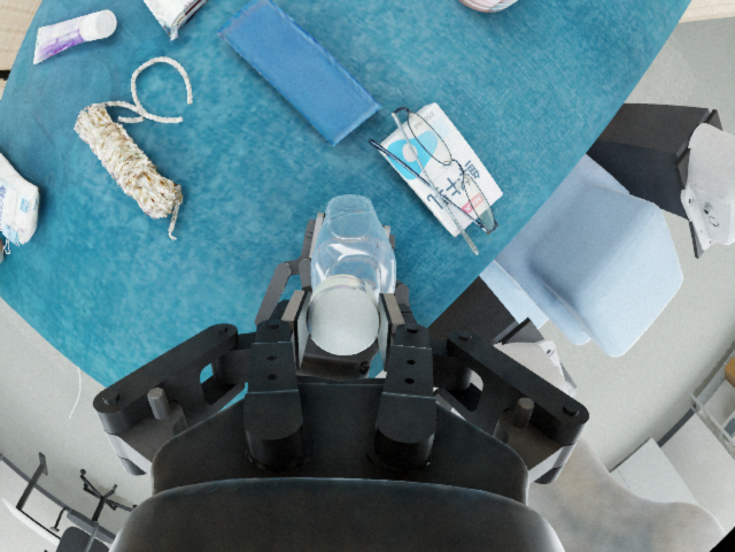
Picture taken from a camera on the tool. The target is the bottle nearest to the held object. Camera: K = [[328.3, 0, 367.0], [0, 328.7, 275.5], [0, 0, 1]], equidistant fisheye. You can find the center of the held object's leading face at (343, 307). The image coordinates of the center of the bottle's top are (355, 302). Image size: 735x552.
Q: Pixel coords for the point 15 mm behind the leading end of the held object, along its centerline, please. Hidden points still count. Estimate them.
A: (343, 320)

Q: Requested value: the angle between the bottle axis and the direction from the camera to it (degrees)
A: 29 degrees

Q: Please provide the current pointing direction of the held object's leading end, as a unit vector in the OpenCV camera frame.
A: [-0.06, -0.30, 0.95]

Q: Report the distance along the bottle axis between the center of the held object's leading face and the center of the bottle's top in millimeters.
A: 2.3 mm

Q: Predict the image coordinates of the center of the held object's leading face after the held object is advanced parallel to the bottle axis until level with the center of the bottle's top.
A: (343, 305)

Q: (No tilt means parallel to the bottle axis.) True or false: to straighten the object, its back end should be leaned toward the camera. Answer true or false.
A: false

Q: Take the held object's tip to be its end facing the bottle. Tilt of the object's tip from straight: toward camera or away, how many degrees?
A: Away, 7°

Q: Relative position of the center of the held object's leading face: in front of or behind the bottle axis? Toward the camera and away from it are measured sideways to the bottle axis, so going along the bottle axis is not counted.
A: Behind

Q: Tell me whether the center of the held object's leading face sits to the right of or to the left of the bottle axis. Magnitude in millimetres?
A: Left, 5.6 mm

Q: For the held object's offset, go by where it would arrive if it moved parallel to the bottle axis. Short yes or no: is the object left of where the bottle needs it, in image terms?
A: Yes
